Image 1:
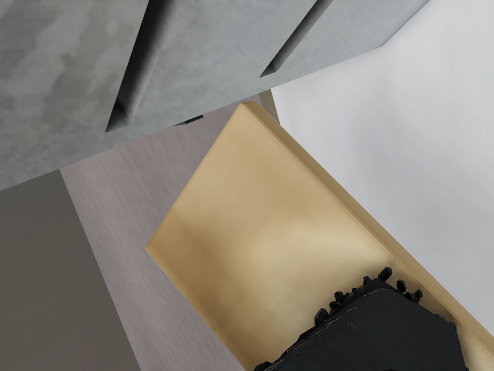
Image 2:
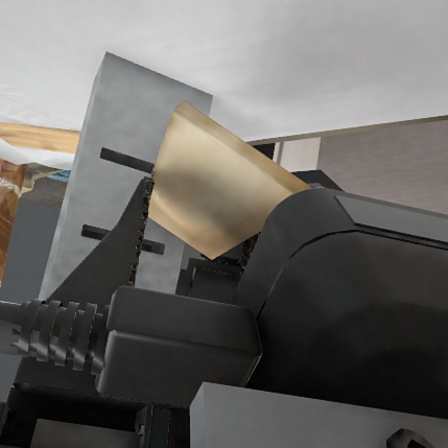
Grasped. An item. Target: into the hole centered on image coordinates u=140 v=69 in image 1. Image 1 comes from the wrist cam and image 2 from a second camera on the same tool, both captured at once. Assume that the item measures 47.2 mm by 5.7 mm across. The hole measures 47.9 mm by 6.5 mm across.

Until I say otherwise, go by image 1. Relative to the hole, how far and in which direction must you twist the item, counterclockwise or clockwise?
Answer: Twist it 23° counterclockwise.
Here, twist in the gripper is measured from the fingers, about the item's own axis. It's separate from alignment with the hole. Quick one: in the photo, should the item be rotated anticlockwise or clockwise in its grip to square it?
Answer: It should be rotated anticlockwise in its grip.
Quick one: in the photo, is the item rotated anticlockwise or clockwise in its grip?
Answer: It's rotated clockwise in its grip.
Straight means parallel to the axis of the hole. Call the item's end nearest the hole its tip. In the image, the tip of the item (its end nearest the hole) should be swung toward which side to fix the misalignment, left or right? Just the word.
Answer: right
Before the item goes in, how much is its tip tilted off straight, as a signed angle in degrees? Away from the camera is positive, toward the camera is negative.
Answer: +9°
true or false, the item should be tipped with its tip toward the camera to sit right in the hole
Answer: true
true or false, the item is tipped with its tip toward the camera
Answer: false
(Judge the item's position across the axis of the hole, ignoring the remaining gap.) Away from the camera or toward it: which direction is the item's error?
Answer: Away from the camera.
